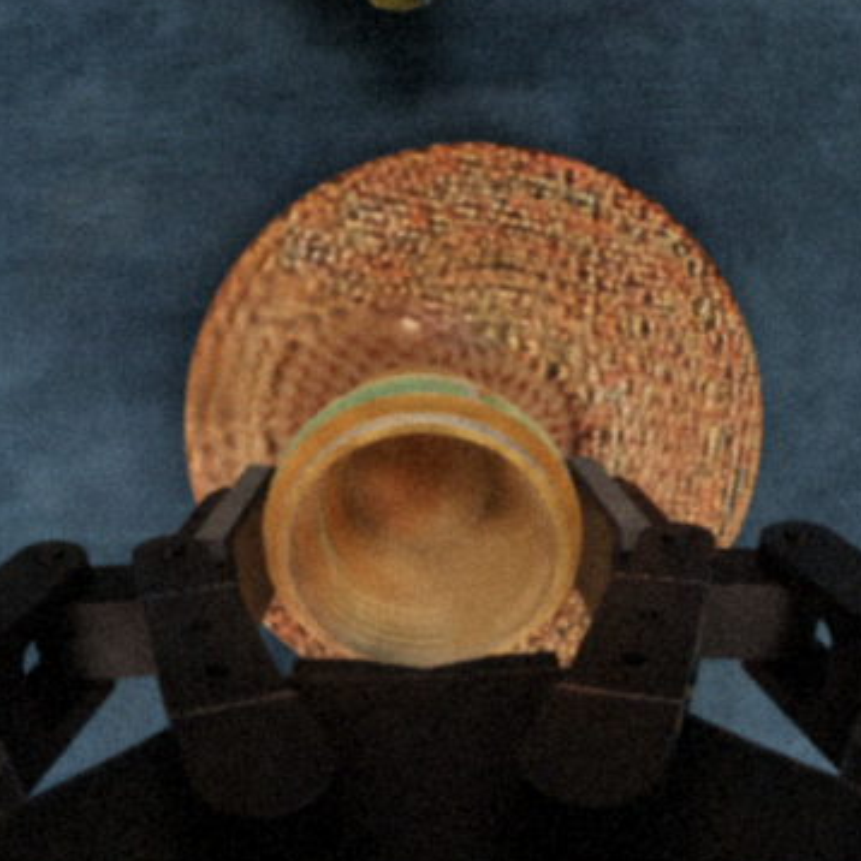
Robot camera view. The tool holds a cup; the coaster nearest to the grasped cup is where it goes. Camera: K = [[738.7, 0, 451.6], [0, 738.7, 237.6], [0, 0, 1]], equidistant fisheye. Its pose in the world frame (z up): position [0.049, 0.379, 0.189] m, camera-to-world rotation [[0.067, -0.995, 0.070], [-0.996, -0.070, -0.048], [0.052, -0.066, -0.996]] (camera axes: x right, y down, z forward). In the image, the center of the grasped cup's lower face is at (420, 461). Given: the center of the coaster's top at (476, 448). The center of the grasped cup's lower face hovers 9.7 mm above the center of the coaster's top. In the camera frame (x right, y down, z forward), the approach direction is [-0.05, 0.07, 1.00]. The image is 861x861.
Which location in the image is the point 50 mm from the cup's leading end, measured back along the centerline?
(423, 556)
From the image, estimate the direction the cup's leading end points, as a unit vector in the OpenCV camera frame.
[-0.05, -0.04, 1.00]
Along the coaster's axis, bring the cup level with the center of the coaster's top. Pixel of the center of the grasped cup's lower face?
(419, 453)
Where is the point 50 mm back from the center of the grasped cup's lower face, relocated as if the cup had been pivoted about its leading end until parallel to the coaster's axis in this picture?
(423, 528)
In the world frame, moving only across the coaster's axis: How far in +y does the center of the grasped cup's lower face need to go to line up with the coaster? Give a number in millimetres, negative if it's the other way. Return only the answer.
-14.2
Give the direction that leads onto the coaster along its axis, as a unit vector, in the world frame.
[0.00, 0.00, -1.00]
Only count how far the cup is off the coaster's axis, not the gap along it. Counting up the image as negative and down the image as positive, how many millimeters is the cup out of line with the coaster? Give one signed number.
+1.0 mm
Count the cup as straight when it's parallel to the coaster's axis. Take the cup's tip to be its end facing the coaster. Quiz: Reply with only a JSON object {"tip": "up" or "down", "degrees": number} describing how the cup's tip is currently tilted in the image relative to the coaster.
{"tip": "up", "degrees": 6}
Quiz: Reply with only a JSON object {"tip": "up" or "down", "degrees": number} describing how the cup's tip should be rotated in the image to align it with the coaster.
{"tip": "down", "degrees": 6}
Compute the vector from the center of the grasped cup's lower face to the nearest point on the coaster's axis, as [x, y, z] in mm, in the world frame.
[2.0, -14.2, 0.0]
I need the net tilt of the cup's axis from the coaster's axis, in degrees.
6 degrees
